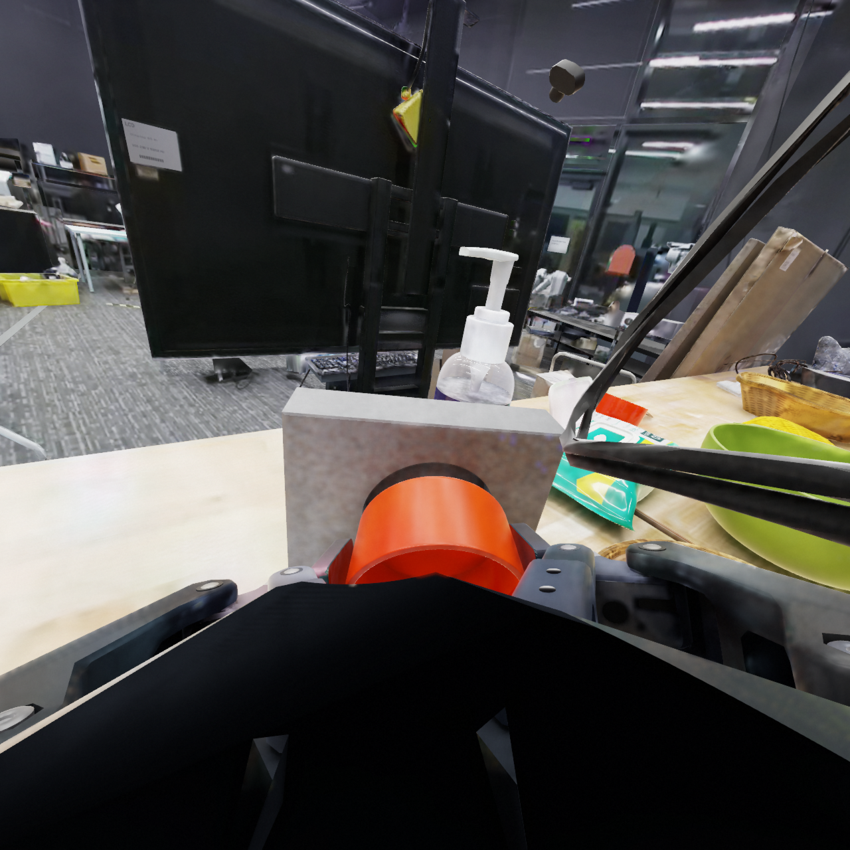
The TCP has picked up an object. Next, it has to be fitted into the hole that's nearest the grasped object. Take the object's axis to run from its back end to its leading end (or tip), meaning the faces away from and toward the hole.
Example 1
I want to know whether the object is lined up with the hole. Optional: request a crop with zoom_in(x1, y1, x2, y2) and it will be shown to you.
zoom_in(290, 410, 540, 660)
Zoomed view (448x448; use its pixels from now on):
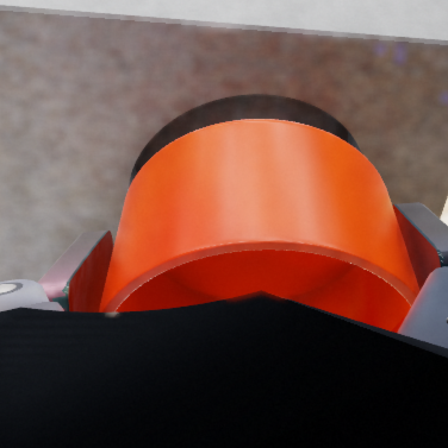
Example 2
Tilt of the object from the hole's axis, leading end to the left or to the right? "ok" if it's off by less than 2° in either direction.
Right
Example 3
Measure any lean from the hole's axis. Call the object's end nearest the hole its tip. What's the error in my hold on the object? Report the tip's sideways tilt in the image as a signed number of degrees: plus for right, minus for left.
5.4°
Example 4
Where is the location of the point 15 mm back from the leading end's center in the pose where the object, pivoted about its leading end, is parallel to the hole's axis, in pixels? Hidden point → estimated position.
(265, 265)
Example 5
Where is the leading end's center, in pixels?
(256, 214)
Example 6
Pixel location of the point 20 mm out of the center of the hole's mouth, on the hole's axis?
(258, 253)
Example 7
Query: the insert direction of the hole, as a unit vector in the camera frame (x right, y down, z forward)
[-0.10, -0.45, 0.89]
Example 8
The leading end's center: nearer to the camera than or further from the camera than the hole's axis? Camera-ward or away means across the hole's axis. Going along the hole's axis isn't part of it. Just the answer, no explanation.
Nearer
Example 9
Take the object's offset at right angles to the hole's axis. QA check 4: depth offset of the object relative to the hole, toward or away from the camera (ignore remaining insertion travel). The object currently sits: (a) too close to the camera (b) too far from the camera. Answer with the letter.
a
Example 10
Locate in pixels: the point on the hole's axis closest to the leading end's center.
(257, 244)
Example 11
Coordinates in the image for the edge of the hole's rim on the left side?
(130, 215)
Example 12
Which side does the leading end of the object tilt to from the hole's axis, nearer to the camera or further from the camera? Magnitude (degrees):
Nearer, 4.4°
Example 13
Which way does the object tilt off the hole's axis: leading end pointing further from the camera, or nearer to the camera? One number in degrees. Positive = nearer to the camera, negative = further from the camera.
4.4
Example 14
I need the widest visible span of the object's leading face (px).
259 px
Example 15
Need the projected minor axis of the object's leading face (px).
179 px
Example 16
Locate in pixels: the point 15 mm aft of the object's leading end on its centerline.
(258, 269)
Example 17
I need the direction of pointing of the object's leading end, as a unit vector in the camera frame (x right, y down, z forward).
[-0.01, -0.53, 0.85]
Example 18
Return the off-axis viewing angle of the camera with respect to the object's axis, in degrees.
48.2°
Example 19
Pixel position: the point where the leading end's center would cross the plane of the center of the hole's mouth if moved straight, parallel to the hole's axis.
(248, 166)
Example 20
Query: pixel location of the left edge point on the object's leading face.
(129, 226)
